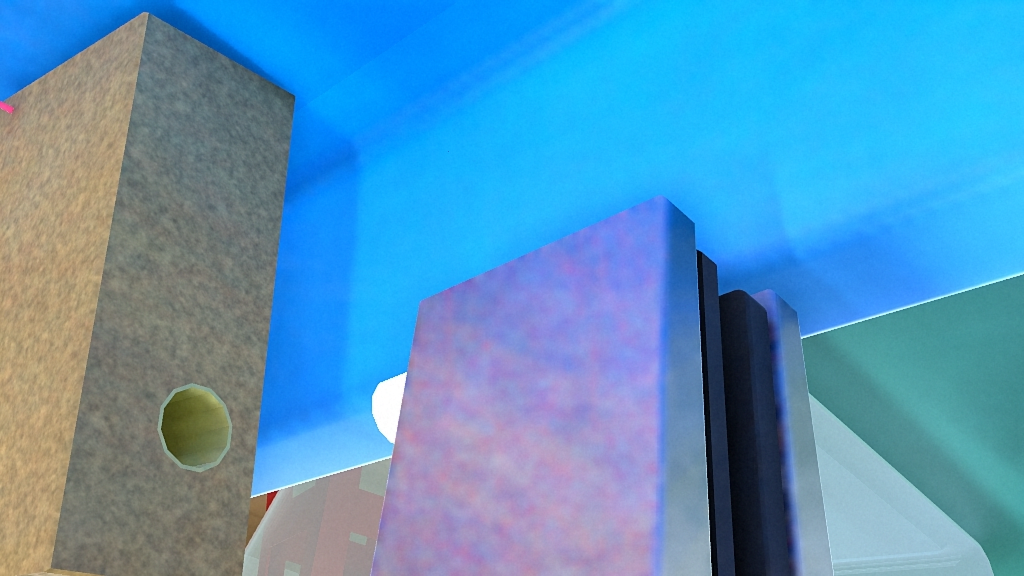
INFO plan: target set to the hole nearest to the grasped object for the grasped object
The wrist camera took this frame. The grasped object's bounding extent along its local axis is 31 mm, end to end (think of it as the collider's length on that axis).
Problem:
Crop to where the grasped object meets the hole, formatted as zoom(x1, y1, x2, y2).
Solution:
zoom(40, 106, 510, 576)
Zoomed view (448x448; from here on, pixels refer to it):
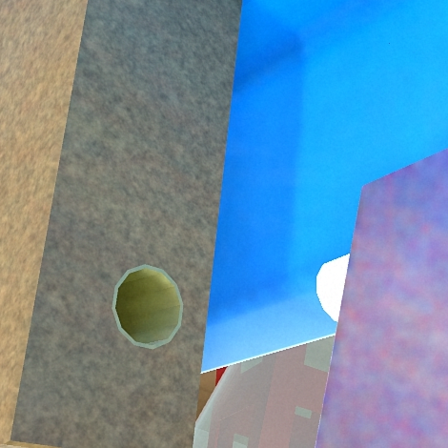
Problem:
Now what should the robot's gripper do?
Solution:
Swing the grasped object's tail end 6° down in the image, pivoting on its leading end. Move the grasped object 2.9 mm up in the image and 4.4 mm toward the camera. Then push it straight in.
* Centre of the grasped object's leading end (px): (340, 291)
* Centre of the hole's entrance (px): (148, 306)
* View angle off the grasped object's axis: 48°
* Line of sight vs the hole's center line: 37°
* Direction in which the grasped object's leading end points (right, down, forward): [-0.76, 0.32, 0.56]
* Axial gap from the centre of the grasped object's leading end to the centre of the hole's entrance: 23.3 mm
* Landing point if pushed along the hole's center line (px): (187, 325)
